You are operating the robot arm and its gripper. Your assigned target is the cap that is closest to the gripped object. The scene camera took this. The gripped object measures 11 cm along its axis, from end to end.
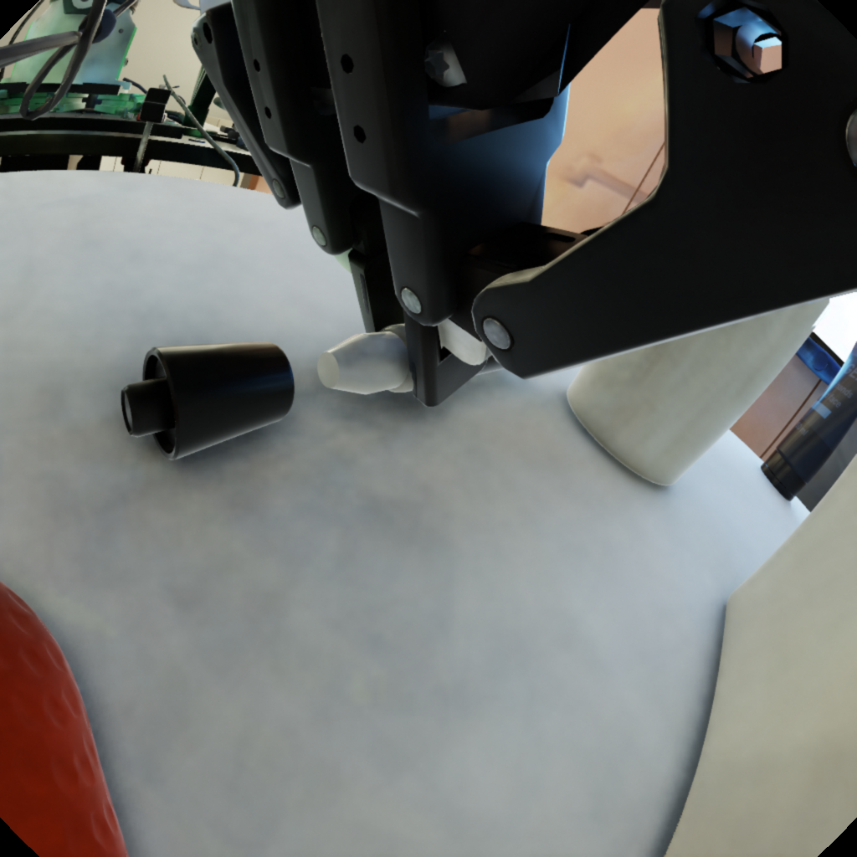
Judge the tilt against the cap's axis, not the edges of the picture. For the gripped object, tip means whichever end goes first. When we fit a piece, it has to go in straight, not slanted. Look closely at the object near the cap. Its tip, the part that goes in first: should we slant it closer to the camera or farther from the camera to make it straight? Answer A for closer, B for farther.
A
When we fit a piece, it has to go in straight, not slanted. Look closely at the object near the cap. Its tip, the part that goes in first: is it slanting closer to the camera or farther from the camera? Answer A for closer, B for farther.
B
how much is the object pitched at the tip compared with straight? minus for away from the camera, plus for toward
-4°
